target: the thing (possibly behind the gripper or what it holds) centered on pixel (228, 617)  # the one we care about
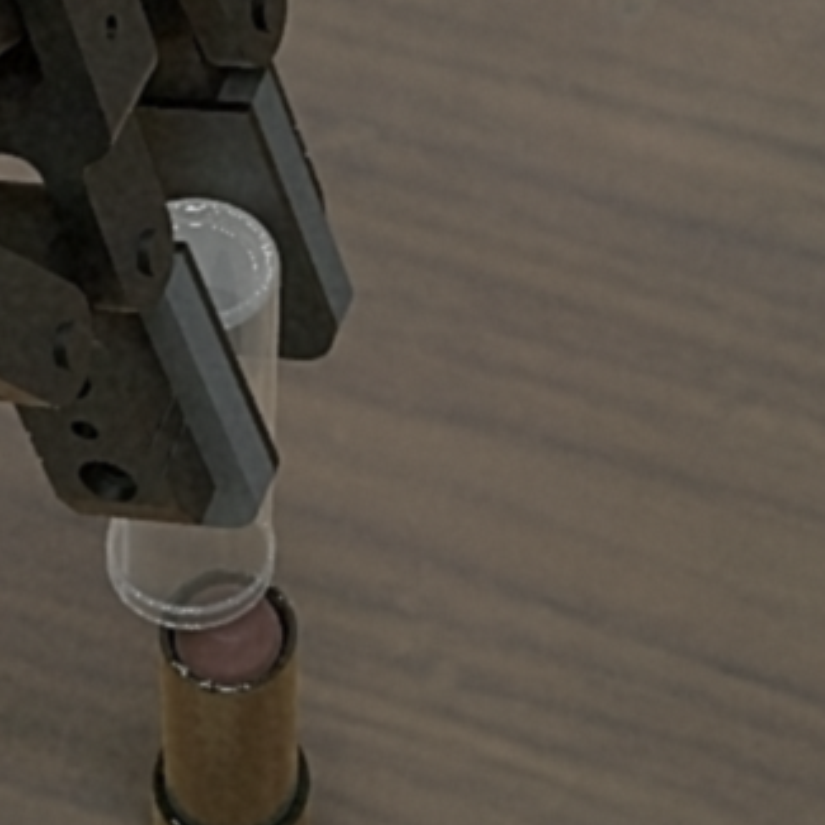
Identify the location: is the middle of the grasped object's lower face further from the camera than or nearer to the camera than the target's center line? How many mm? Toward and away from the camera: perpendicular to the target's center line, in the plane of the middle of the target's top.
5.7 mm further

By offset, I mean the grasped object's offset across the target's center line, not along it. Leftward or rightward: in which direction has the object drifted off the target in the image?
Leftward

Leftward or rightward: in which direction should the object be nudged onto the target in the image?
Rightward

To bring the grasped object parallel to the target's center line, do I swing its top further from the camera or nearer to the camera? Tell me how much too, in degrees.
9.3° nearer

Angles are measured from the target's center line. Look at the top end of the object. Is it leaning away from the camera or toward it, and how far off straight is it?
Away from the camera, 9.3 degrees

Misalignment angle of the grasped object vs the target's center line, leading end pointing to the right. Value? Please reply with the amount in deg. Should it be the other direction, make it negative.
-1.6

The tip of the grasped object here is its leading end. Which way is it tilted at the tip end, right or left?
left

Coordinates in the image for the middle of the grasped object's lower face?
[190, 561]

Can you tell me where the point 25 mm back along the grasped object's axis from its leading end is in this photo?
[193, 422]

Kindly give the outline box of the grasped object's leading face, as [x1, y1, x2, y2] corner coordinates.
[106, 493, 274, 629]

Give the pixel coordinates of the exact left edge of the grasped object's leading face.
[106, 561]

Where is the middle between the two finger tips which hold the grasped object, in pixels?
[200, 366]

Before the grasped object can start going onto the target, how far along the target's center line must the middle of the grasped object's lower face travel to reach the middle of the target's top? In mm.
2.4 mm

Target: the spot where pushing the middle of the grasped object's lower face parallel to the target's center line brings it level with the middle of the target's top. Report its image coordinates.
[190, 570]

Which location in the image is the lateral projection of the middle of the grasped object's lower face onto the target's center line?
[227, 607]
